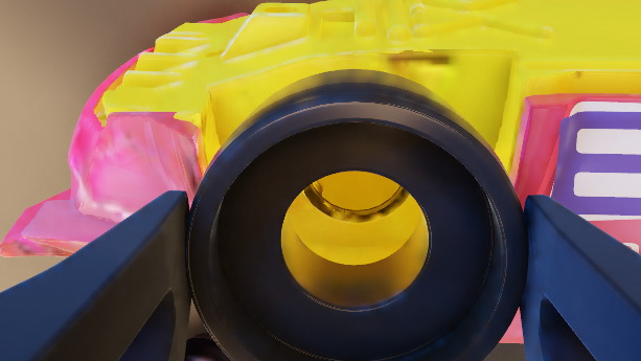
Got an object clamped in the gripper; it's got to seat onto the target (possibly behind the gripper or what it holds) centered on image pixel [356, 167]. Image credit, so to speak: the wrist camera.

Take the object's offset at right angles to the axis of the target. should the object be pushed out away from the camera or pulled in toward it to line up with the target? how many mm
pulled in toward the camera, 5 mm
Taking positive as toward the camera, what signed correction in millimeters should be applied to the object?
+5 mm
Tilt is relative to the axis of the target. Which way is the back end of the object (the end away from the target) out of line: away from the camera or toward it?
Toward it
